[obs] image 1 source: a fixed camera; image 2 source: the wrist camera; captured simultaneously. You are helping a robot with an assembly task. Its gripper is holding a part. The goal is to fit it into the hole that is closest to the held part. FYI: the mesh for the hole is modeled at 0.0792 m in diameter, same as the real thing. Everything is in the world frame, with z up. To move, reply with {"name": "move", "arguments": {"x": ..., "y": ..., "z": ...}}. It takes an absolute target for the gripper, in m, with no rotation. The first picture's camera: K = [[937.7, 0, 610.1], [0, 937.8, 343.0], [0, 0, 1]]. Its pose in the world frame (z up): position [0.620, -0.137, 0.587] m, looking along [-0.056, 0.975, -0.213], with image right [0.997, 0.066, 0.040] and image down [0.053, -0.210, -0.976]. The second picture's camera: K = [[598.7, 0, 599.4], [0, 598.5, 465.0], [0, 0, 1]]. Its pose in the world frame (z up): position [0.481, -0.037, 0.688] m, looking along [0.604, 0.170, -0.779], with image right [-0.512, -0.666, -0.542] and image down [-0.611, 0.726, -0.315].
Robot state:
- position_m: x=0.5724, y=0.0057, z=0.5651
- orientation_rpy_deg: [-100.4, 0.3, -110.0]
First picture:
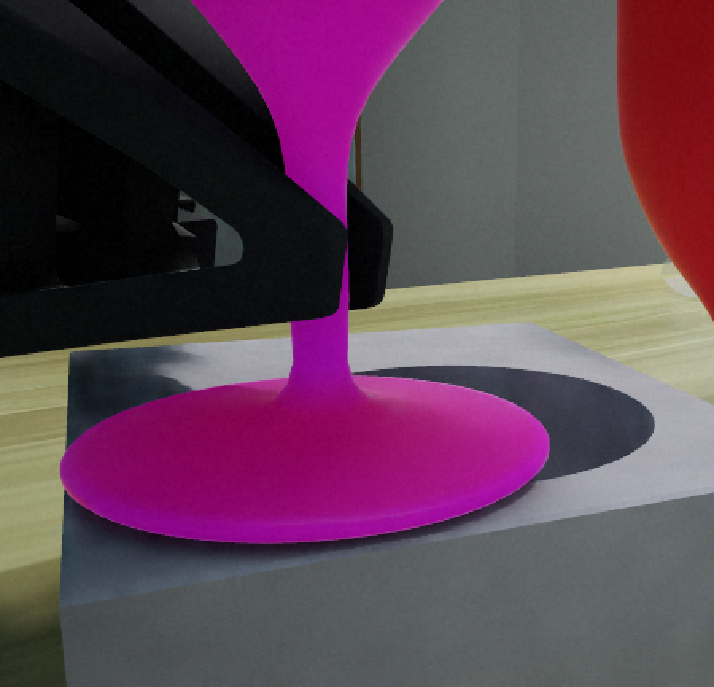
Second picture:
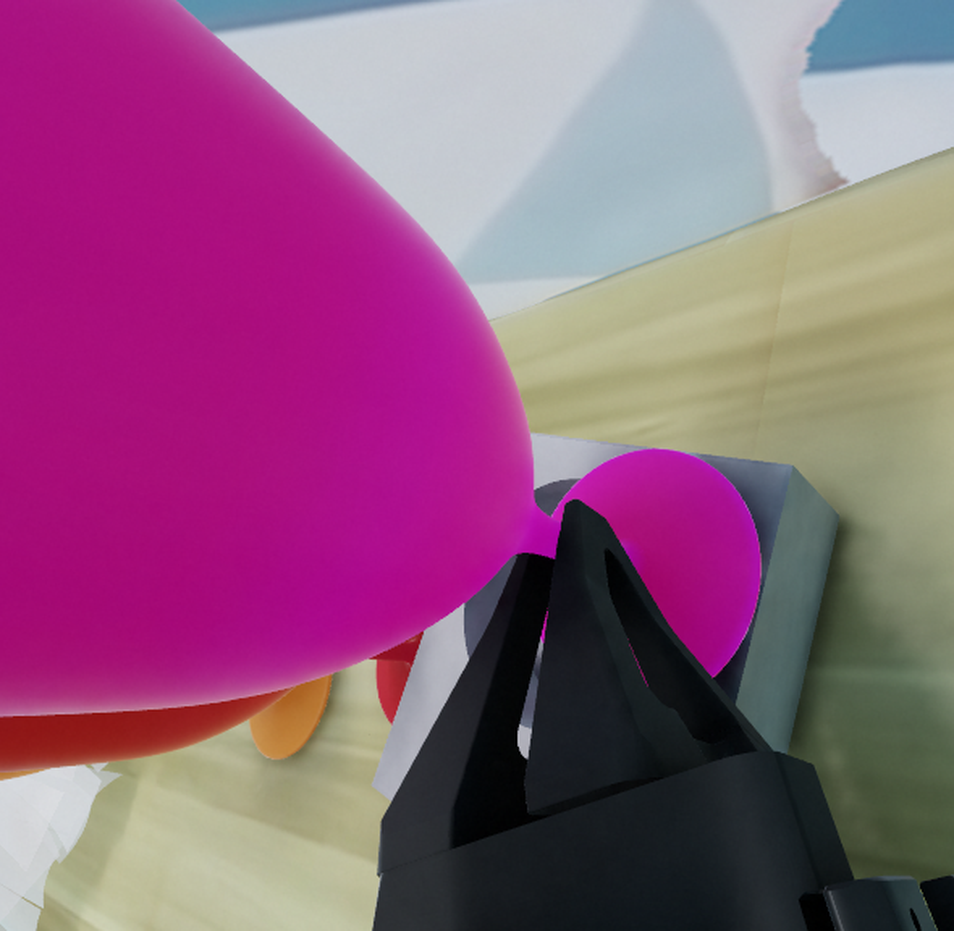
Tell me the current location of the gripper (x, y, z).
x=0.5724, y=0.0057, z=0.5651

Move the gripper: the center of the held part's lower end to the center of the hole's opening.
{"name": "move", "arguments": {"x": 0.5879, "y": 0.0333, "z": 0.5639}}
